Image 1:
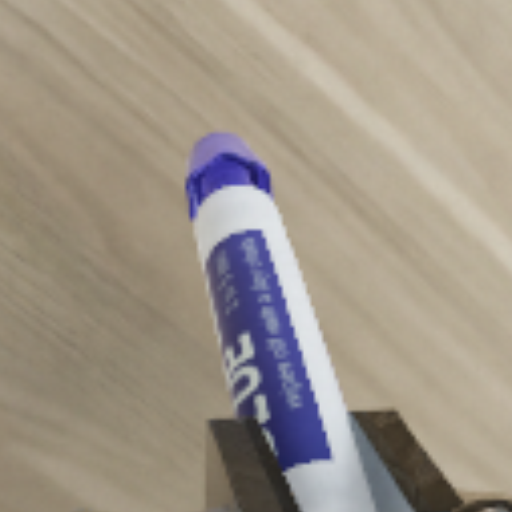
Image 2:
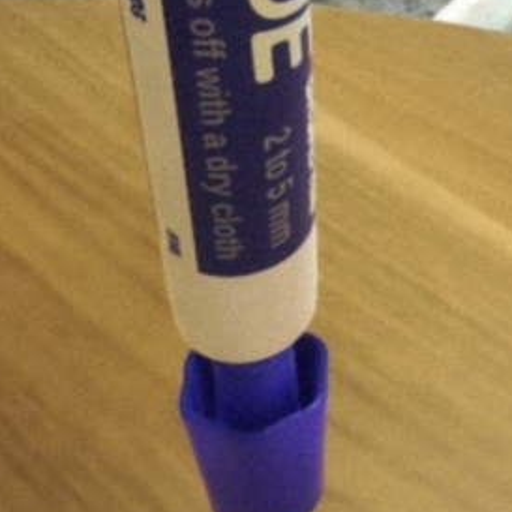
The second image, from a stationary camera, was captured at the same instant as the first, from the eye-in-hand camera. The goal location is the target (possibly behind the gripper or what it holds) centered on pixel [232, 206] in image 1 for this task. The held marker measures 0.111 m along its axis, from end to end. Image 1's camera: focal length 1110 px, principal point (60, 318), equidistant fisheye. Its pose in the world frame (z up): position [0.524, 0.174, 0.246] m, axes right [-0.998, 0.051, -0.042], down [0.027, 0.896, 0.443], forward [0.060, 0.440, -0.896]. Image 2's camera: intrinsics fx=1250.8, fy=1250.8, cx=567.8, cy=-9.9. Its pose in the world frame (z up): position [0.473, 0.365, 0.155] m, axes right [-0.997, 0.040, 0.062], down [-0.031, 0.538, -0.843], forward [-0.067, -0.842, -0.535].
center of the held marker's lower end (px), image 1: (236, 221)
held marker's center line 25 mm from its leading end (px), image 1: (256, 291)
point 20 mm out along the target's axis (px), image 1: (243, 243)
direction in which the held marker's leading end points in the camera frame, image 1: [-0.01, -0.58, 0.81]
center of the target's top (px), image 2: (251, 344)
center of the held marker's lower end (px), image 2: (245, 302)
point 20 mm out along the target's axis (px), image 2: (239, 226)
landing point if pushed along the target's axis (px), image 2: (250, 346)
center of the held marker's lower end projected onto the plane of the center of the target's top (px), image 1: (232, 208)
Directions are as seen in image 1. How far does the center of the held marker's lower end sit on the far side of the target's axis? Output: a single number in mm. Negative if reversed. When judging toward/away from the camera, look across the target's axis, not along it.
0.3
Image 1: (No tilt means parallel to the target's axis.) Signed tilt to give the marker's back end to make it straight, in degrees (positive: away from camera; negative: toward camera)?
-10°
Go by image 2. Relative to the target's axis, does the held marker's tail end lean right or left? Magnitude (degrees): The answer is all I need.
0 deg
